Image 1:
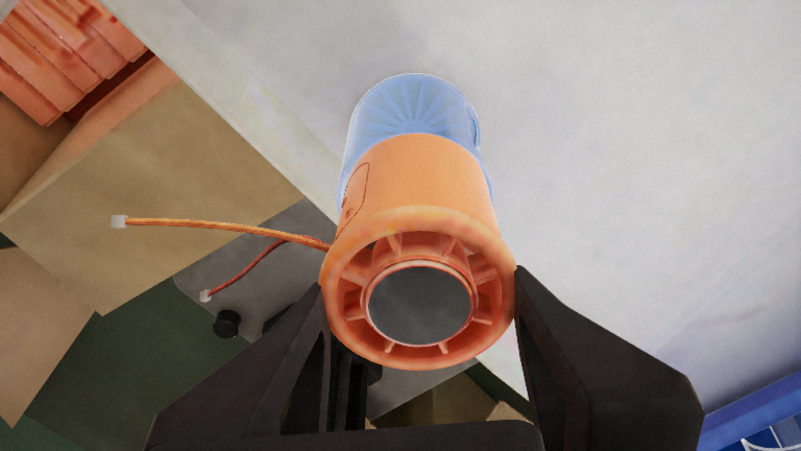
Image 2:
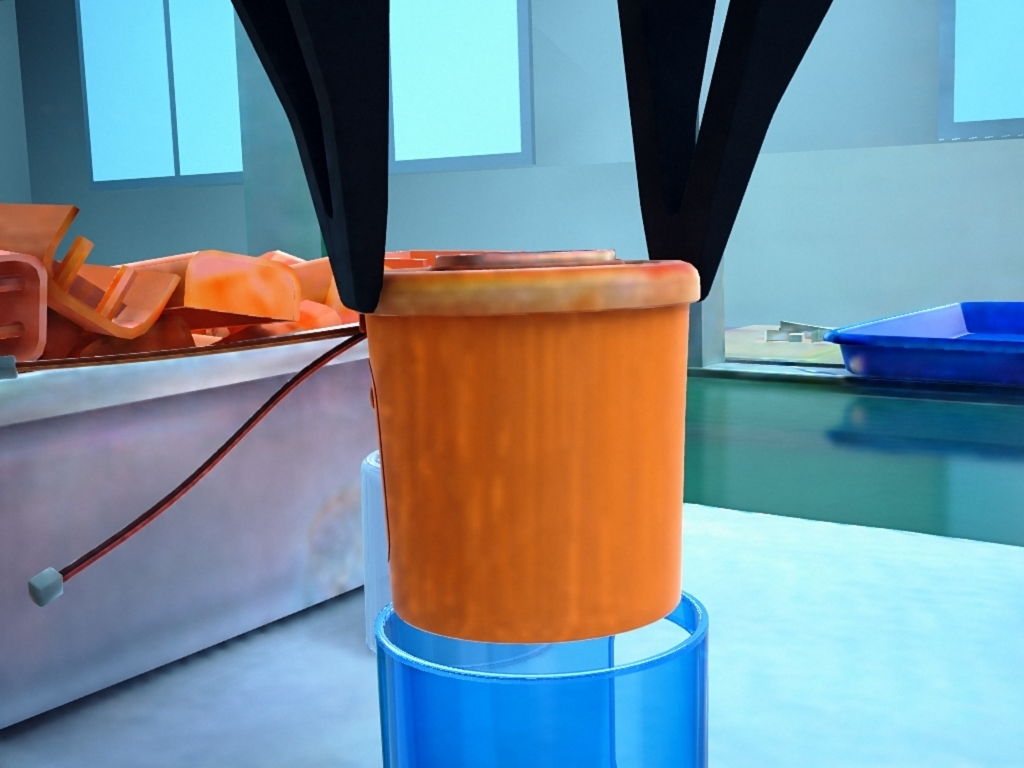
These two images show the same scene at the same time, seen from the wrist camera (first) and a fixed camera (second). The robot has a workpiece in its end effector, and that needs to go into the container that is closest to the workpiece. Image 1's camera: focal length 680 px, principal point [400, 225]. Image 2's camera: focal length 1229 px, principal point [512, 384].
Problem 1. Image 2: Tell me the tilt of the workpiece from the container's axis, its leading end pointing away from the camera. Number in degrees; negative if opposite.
-1

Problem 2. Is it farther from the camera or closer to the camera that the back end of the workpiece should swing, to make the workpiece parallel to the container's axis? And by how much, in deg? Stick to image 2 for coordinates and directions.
closer, 1°

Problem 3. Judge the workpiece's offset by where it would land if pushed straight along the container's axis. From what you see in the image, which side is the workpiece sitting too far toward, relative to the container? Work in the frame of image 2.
The left

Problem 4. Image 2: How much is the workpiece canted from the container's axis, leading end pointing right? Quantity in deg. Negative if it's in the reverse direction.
0

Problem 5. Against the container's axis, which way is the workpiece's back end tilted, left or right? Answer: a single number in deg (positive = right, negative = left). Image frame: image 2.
0

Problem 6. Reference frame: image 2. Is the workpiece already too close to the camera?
No
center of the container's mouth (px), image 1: [415, 203]
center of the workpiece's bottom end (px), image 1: [416, 196]
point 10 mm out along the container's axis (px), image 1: [415, 219]
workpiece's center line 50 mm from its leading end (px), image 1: [418, 287]
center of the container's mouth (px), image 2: [540, 615]
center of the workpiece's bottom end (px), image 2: [536, 598]
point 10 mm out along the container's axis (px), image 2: [539, 558]
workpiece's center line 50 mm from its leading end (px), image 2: [526, 307]
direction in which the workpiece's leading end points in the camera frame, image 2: [0.03, 0.99, 0.11]
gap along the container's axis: 1.7 mm
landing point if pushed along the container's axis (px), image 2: [536, 607]
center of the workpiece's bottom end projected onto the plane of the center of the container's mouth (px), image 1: [416, 193]
